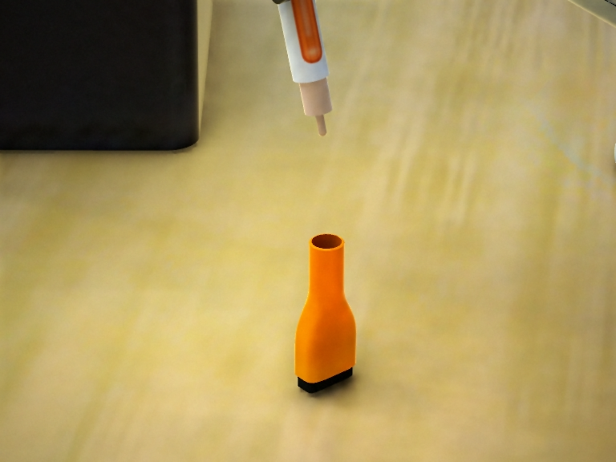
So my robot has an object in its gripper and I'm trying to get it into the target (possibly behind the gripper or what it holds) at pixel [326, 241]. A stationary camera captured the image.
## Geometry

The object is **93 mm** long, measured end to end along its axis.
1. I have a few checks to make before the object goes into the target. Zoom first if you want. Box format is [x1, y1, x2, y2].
[150, 0, 460, 310]
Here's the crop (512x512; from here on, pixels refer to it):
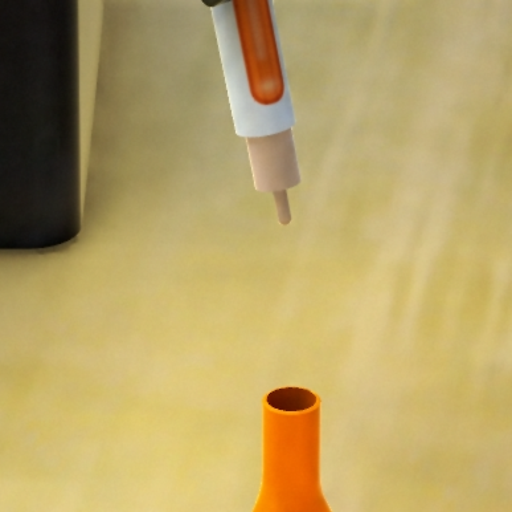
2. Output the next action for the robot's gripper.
Swing the object's back end 10 degrees right and 8 degrees to the near side, pivoting on its leading end. Move the object 1.2 mm right and 2.8 mm to the far side. Then guide it straight in.
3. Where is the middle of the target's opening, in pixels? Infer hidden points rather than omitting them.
(291, 399)
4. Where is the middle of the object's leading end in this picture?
(286, 225)
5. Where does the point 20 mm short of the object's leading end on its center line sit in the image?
(265, 113)
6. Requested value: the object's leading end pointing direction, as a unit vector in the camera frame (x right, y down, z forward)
[0.18, 0.92, 0.34]
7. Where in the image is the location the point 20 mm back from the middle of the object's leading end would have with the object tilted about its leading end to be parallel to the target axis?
(286, 117)
